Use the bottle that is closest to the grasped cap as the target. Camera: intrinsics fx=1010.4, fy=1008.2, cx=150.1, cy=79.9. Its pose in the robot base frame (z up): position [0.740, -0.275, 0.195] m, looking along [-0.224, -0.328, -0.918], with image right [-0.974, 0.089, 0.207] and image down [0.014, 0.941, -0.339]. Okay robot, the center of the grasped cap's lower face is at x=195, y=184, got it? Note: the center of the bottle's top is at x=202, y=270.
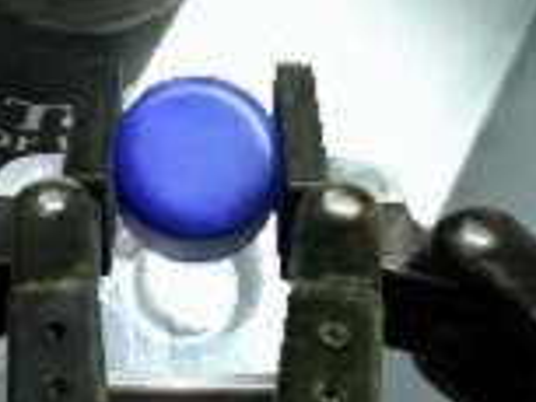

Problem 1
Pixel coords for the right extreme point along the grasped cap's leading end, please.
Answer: x=277, y=183
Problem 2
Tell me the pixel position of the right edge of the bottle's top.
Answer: x=265, y=272
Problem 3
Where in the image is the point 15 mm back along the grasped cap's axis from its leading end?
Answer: x=195, y=162
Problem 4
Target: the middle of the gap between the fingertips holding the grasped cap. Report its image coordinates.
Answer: x=196, y=103
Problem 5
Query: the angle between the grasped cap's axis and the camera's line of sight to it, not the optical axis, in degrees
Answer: 15°
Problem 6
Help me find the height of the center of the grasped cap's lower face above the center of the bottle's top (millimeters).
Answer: 5.9 mm
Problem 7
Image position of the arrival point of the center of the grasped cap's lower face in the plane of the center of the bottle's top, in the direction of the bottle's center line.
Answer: x=187, y=191
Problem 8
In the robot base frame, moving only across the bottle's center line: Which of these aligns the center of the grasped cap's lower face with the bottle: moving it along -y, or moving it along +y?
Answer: +y
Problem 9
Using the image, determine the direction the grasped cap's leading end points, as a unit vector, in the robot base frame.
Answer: [-0.24, 0.04, -0.97]
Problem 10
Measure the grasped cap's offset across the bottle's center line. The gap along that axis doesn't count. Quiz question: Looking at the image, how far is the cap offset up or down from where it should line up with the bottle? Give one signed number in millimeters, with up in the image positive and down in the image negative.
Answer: +15.4 mm
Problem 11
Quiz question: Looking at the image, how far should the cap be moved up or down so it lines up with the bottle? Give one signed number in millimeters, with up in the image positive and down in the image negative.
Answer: -15.4 mm
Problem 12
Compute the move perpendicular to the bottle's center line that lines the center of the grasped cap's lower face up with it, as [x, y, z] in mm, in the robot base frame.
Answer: [-1.3, 15.6, 0.0]
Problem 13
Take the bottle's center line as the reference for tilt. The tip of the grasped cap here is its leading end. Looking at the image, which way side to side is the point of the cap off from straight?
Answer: Right
